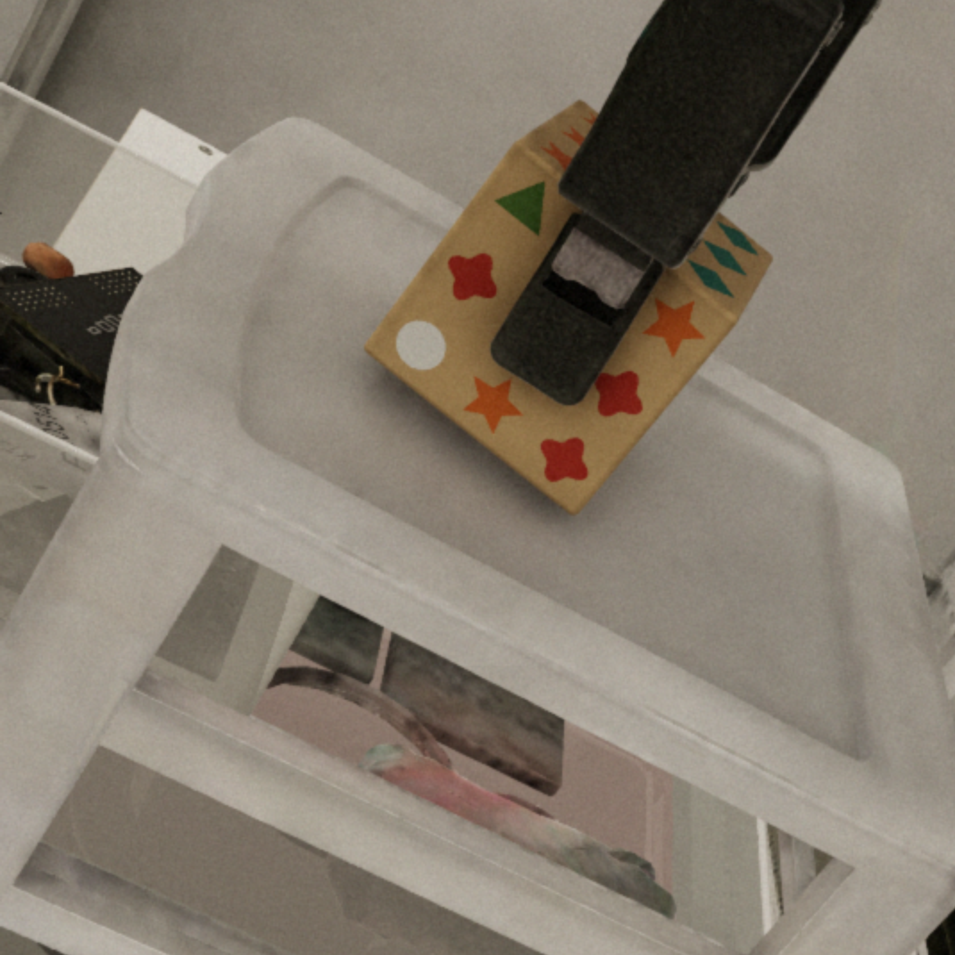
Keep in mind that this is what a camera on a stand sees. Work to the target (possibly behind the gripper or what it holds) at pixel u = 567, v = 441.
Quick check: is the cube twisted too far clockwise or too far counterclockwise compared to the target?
clockwise
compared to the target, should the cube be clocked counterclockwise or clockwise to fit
counterclockwise
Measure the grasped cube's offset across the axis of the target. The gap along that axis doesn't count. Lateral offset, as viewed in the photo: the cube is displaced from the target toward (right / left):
Left
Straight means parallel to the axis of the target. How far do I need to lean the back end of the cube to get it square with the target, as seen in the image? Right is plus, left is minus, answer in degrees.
-4.3°
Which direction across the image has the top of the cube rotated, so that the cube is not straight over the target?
Right
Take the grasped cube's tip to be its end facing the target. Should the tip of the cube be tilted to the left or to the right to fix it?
The tip should be tilted to the right.
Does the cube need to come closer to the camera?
No.
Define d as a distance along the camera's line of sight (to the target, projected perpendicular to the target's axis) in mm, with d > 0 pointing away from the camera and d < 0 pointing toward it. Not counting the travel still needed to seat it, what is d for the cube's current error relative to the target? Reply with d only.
-7.4
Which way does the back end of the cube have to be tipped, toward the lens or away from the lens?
Toward the lens
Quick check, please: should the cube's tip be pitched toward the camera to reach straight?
No
